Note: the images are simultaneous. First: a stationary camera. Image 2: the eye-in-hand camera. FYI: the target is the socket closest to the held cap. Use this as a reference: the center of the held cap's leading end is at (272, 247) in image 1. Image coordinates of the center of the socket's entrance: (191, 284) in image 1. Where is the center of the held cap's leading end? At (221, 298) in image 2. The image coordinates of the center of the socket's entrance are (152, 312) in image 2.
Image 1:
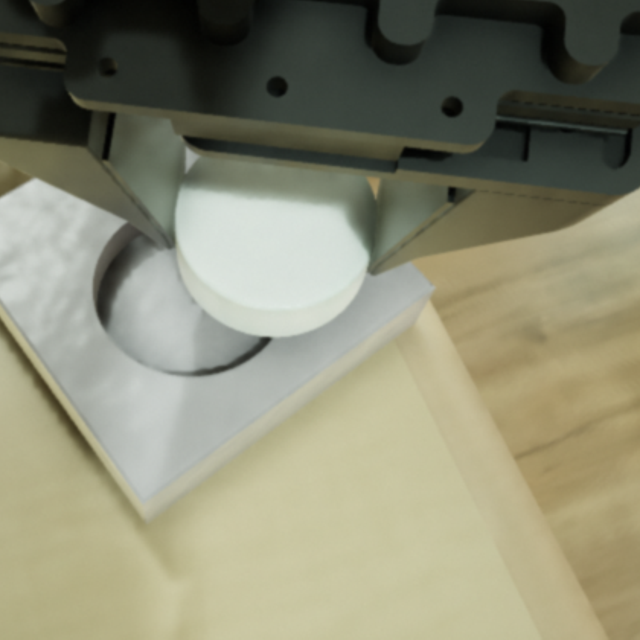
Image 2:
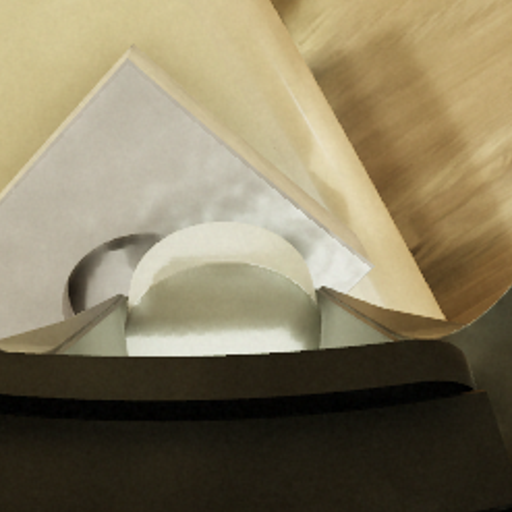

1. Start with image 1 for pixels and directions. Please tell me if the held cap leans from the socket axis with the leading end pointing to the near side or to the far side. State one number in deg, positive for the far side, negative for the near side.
5
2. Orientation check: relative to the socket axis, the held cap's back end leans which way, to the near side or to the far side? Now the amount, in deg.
near side, 5°
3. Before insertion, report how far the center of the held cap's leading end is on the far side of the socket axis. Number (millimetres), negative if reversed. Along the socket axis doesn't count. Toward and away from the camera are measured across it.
7.5
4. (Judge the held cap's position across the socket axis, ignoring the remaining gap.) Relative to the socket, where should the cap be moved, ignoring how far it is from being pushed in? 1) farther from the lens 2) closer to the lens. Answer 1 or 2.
2
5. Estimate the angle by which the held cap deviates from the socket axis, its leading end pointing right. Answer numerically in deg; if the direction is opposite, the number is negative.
2
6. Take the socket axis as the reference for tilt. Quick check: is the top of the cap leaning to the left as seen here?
Yes.
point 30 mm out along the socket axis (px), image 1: (192, 217)
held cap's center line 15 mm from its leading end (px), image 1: (275, 217)
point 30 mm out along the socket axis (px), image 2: (147, 382)
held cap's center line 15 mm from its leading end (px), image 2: (223, 337)
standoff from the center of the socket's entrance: 8.3 mm
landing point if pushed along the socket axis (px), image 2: (219, 282)
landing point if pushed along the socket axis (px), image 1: (269, 264)
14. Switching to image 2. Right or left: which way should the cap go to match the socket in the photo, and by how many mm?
Left, 17.3 mm
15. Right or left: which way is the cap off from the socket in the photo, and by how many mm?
Right, 17.3 mm
